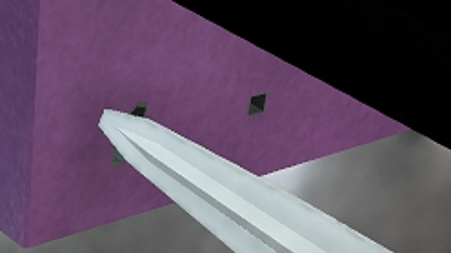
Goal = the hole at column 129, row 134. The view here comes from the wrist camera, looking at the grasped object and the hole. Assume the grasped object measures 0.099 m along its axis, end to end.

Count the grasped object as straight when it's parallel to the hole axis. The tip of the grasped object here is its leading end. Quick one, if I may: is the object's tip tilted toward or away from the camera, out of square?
Toward

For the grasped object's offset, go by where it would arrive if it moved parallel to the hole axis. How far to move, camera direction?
10.9 mm away from the camera.

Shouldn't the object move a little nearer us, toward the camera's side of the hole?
No

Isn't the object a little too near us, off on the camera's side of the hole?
Yes
